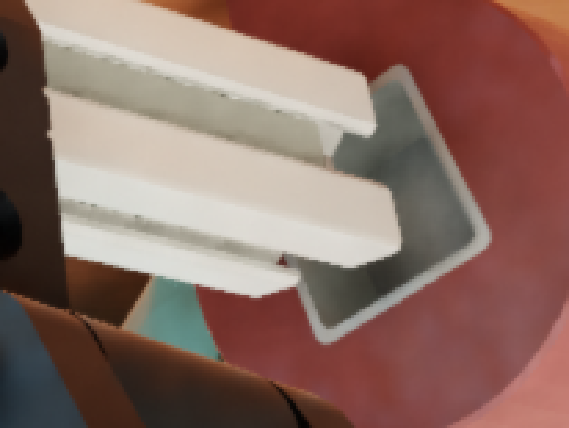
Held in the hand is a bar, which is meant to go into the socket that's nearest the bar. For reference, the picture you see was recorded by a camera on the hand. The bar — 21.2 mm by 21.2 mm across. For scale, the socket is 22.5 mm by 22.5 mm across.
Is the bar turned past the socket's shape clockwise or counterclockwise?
clockwise
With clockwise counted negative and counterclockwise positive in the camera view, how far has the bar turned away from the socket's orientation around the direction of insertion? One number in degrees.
-14°
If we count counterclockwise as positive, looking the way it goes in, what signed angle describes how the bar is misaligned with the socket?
-14°
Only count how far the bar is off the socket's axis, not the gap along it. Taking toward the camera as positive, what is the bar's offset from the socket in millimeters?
2.1 mm
